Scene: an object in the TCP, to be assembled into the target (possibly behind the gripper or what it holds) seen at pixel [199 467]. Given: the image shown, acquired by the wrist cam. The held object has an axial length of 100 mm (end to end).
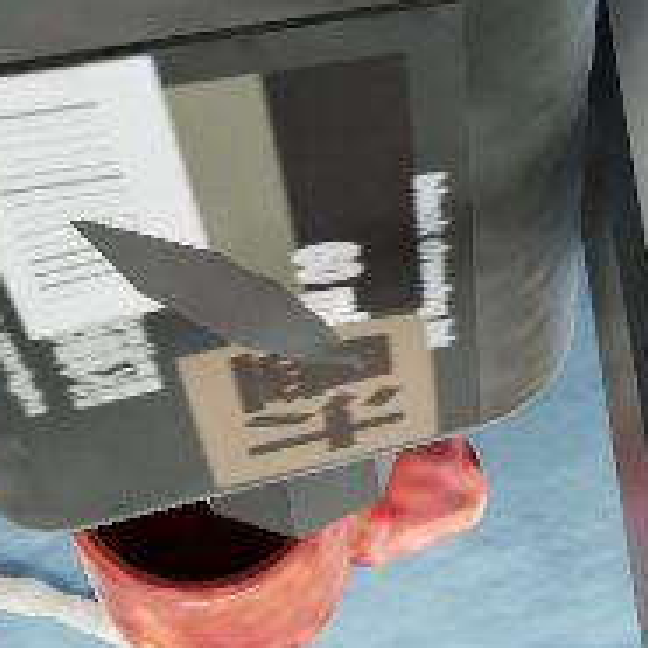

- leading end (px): [293, 428]
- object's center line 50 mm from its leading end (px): [222, 149]
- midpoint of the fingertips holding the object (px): [219, 144]
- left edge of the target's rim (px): [79, 495]
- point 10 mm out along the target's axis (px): [185, 420]
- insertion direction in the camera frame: [0.08, 0.50, 0.86]
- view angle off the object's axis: 22.0°
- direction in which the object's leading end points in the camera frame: [0.10, 0.46, 0.88]
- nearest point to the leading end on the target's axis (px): [192, 444]
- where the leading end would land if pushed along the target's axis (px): [297, 451]

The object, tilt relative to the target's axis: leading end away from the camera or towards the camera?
away

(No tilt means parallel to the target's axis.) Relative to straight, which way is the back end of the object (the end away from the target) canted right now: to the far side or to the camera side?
Camera side

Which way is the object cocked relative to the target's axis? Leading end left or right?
right

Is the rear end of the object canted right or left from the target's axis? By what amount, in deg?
left, 1.7°
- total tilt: 3.1°
